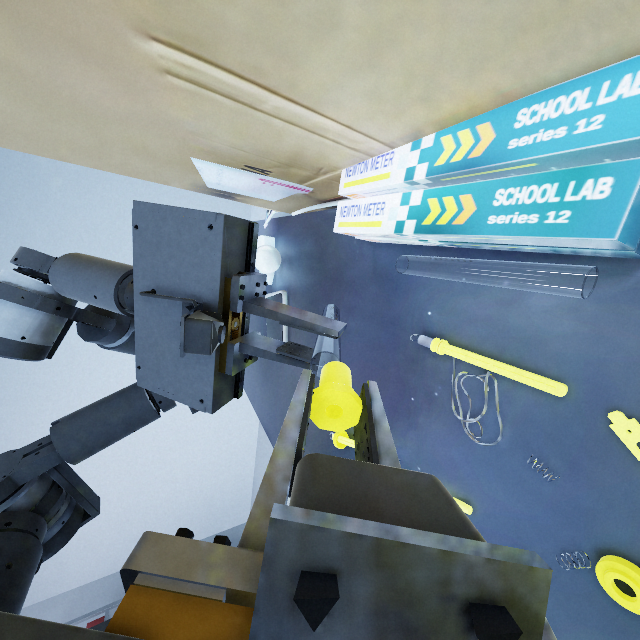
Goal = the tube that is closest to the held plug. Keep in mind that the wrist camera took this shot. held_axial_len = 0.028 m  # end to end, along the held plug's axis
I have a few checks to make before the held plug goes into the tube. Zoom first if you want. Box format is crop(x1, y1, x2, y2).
crop(280, 310, 400, 430)
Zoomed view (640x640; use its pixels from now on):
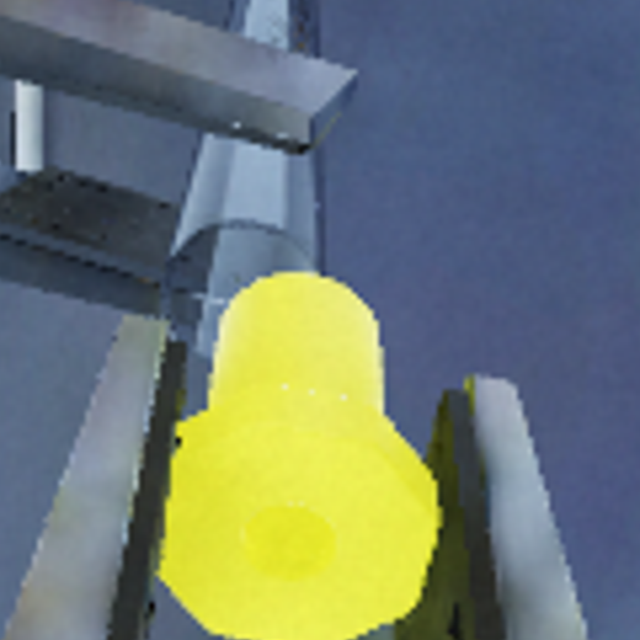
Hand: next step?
Tilt the held plug's rear end 9 degrees to the near side, pivoting on its leading end. Move the held plug 6 mm left and 4 mm to the far side. Then push it straight in.
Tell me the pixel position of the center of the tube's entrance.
(243, 299)
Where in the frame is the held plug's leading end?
(298, 338)
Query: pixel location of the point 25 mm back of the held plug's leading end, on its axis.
(290, 513)
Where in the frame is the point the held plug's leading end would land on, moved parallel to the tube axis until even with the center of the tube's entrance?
(299, 274)
